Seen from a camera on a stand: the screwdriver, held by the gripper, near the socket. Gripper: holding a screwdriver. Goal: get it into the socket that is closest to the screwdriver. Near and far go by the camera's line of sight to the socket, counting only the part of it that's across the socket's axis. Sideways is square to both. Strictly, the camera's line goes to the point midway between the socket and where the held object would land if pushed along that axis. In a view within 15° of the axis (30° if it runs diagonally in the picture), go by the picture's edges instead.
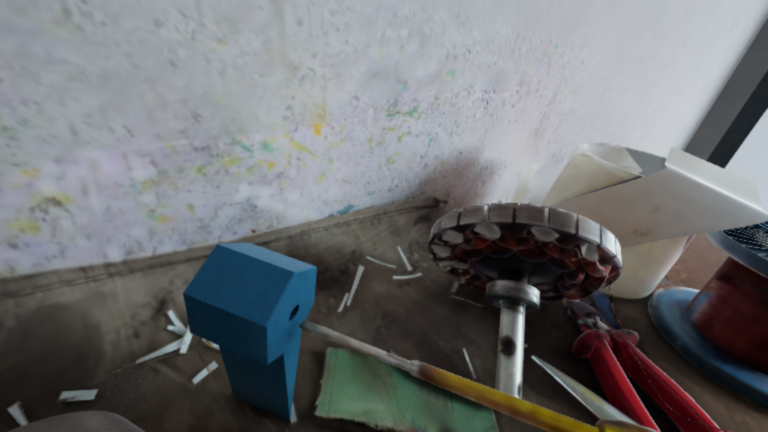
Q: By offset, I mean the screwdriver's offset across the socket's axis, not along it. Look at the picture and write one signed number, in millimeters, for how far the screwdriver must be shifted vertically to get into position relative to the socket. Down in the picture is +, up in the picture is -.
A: -2.8 mm

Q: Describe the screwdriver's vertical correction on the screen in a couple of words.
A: Move it up

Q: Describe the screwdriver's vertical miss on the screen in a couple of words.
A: Too far down

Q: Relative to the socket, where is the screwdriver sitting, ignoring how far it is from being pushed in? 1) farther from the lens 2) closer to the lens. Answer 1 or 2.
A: 1

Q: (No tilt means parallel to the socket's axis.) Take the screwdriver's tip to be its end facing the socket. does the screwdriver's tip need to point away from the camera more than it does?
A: no

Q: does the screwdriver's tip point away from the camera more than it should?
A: yes
